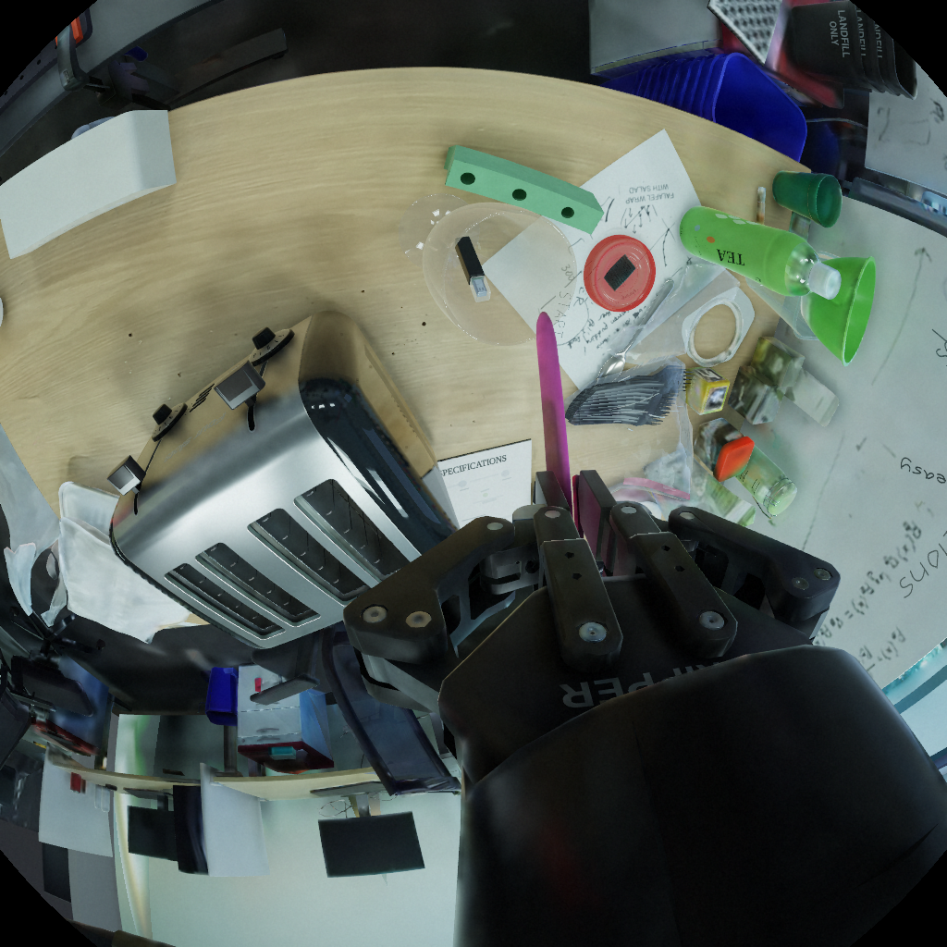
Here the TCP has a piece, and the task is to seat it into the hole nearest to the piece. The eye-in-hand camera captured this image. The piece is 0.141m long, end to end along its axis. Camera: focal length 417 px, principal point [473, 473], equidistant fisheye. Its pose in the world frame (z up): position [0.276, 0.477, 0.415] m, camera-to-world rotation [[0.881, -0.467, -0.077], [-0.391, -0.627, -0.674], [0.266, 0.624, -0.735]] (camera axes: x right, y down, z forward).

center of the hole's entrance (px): [519, 194]
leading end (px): [543, 312]
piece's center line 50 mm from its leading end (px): [552, 398]
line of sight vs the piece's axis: 52°
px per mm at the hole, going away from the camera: 1.1
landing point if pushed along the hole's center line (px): [518, 192]
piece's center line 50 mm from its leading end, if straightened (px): [555, 383]
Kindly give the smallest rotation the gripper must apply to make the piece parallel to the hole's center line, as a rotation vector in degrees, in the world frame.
[-12, 4, -4]
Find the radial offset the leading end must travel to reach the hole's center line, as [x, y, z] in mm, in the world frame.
[0.1, -2.1, -0.4]
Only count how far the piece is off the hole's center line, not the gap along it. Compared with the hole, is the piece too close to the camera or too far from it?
Too close
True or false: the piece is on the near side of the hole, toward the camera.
True
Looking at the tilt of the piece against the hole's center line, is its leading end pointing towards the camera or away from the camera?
towards
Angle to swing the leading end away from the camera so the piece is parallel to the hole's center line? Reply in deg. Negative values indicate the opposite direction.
13
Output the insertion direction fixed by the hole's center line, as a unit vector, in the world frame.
[0.37, 0.20, -0.91]
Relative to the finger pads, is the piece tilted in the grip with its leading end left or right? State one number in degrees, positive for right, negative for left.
0
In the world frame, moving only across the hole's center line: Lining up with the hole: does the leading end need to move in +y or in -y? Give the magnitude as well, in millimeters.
-y, 2.1 mm
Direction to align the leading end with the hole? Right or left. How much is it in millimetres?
right, 0.3 mm
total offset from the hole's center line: 2.2 mm
